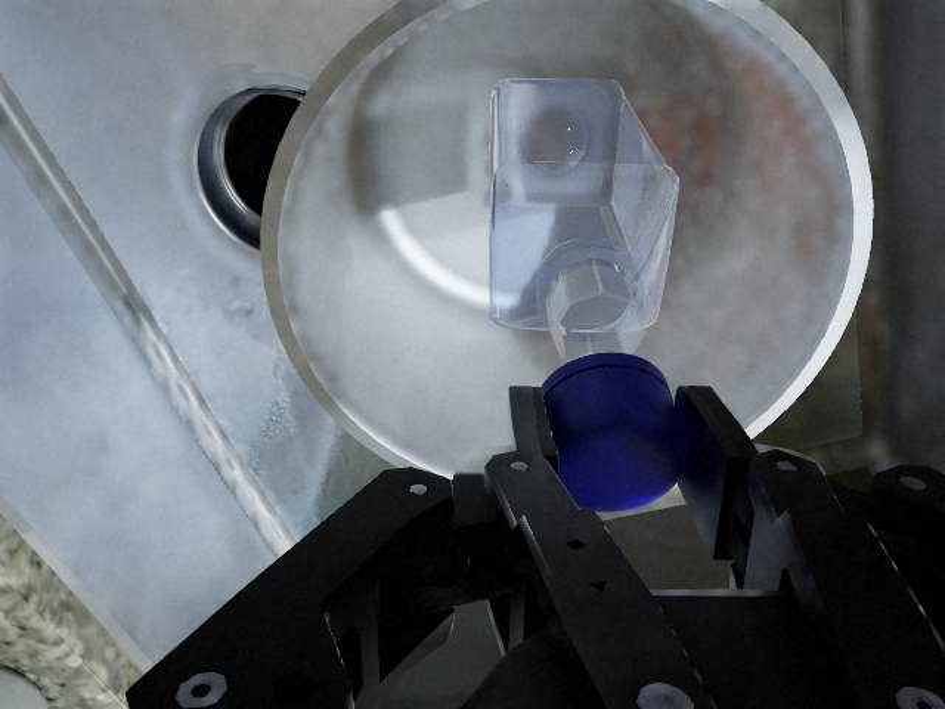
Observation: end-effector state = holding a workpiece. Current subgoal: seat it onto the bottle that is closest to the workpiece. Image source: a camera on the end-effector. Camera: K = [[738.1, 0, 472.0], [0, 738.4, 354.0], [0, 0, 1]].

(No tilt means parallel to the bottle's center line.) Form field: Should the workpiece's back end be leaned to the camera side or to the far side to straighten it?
The back end should be leaned 8° to the camera side.
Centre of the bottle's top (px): (598, 332)
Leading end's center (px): (602, 402)
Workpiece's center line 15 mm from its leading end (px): (611, 450)
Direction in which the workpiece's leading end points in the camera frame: [-0.01, -0.66, 0.76]
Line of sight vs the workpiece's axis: 46°
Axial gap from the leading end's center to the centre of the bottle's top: 32.1 mm
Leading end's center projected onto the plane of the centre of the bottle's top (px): (587, 332)
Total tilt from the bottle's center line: 8°
